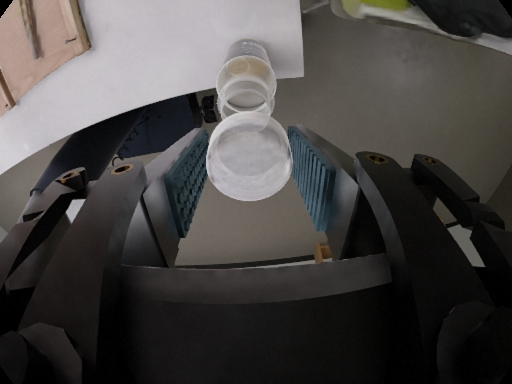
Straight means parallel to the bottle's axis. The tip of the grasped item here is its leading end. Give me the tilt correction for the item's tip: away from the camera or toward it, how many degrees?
Toward the camera, 12°

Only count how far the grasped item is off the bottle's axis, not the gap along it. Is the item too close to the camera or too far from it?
Too far

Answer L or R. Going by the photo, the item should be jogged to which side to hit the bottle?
L
